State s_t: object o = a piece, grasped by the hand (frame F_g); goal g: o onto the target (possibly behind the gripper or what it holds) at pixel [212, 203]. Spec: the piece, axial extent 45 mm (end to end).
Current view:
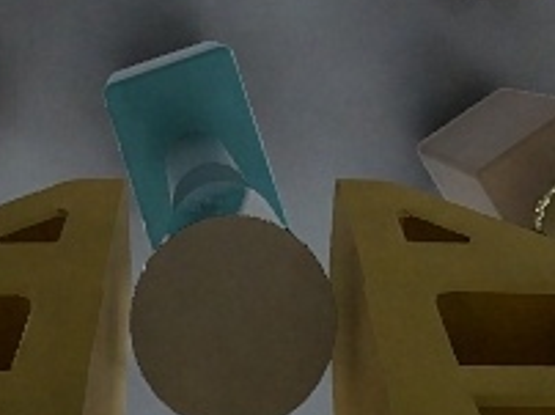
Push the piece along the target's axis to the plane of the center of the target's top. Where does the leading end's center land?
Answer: (221, 232)
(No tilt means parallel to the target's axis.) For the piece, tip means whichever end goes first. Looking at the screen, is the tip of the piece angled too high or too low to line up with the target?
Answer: Too low
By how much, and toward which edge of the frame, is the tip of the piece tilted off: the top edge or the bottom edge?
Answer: 4° toward the bottom edge
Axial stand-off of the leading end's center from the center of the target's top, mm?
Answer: Hard to tell when looking along the axis: probably 0 to 8 mm. A look from the side would settle it.
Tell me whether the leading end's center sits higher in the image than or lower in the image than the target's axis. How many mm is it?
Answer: Lower, 3 mm
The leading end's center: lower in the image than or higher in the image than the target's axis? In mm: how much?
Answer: Lower, 3 mm
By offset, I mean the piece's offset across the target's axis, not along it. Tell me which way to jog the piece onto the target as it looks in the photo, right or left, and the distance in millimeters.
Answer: Left, 1 millimeter
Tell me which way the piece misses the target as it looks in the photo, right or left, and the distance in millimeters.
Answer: Right, 1 millimeter
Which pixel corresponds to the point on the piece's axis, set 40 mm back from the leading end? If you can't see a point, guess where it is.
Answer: (232, 308)
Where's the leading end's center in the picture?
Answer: (223, 238)
